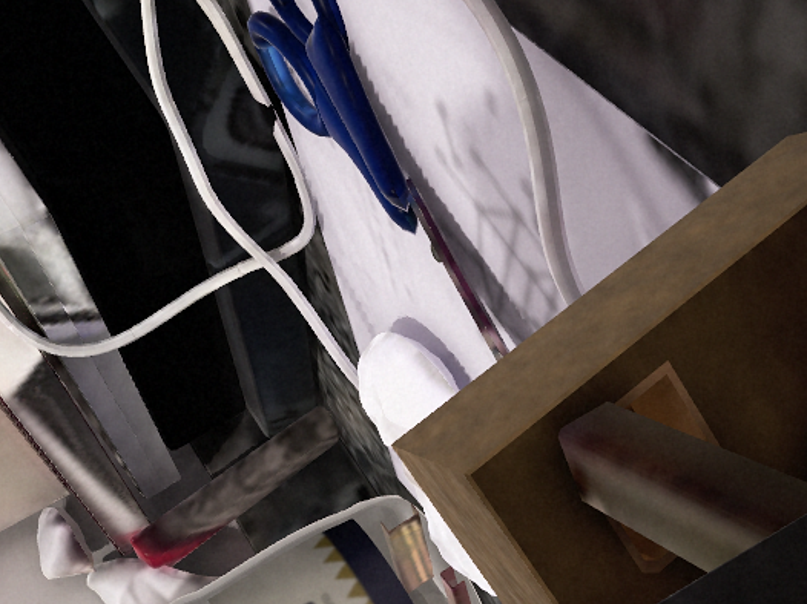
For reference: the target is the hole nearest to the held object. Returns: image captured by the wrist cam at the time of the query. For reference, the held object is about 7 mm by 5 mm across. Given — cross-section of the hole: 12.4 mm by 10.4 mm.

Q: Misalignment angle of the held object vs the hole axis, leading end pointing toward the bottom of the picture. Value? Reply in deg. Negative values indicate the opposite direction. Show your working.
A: Leading end at (595, 453)
20 mm back along its center line: (759, 534)
If it were straight, that would be at (743, 493)
The difference has a component of 35.6 px toward the bottom of the picture
At about 15.81 px/mm, that's 35.6 / 15.81 = 2.3 mm
Its tail end leans asin(2.3 / 20) = 7° that way, so its leading end points toward the top of the picture
=> -7

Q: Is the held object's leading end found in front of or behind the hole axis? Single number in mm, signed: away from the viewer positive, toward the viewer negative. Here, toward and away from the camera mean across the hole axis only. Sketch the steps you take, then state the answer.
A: Leading end at (595, 453), hole at (658, 471)
Gap along the axis ≈ 1.3 mm
Pushed straight in, it lands at (588, 451)
Its miss has a component of 72.7 px toward the viewer
Scale that way ≈ 10.78 px/mm
Offset = 72.7 / 10.78 = 6.7 mm
=> -6.7

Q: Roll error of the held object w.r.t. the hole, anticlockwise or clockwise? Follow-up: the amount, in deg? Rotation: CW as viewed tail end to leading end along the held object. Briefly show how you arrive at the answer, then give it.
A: Across its leading end, its midline runs from (570, 469) to (620, 438)
Matched to the hole, that would run from (571, 472) to (618, 434)
So it's rolled about 9° clockwise
=> clockwise, 9 deg

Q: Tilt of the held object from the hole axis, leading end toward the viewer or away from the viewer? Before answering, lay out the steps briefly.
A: Leading end at (595, 453)
20 mm back along its center line: (759, 534)
If it were straight, that would be at (743, 493)
The difference has a component of 28.8 px away from the viewer
At about 13.2 px/mm, that's 28.8 / 13.2 = 2.2 mm
Its tail end leans asin(2.2 / 20) = 6° that way, so its leading end points toward the viewer
=> toward

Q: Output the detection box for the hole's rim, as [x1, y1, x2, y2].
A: [572, 373, 738, 568]

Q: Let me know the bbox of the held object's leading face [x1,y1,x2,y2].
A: [555, 401, 633, 505]

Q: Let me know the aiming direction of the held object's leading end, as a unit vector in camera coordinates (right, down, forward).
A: [-0.41, -0.20, 0.89]

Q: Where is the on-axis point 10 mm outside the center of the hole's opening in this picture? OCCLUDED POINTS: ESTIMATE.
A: (727, 490)

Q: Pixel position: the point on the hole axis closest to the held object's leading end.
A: (666, 473)

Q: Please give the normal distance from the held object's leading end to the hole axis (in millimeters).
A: 6.7 mm
